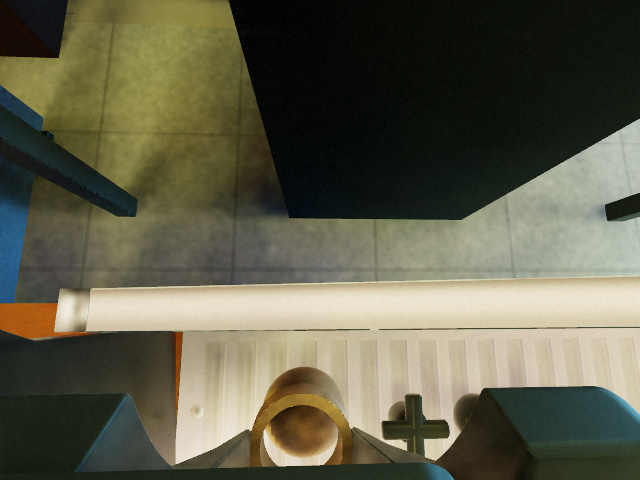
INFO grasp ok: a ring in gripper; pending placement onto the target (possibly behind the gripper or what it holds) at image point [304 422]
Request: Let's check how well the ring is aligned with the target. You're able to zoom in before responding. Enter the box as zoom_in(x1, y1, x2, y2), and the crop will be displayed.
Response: zoom_in(230, 320, 390, 480)
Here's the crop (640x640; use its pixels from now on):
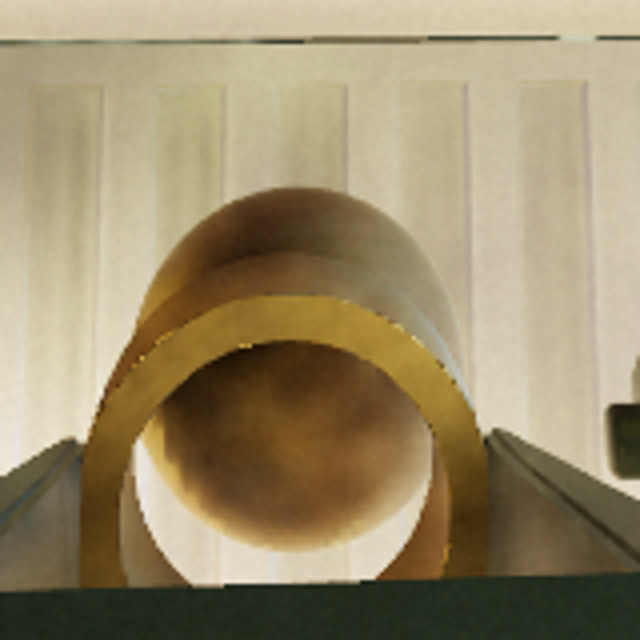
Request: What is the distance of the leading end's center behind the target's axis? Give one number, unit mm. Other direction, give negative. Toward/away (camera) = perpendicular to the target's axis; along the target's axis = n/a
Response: 3
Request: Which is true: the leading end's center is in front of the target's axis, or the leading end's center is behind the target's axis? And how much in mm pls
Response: Behind, 3 mm
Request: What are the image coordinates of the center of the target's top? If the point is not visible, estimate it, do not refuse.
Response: [298, 409]
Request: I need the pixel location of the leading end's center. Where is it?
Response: [284, 452]
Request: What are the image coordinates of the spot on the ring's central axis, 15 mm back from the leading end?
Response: [285, 513]
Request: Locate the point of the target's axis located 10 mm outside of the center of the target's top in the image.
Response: [300, 439]
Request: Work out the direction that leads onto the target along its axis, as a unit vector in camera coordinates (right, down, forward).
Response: [-0.05, 0.20, 0.98]
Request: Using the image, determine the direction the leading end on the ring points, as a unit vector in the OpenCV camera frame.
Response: [-0.06, 0.14, 0.99]
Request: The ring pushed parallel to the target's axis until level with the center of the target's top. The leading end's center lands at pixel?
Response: [284, 445]
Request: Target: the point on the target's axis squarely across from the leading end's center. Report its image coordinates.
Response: [299, 416]
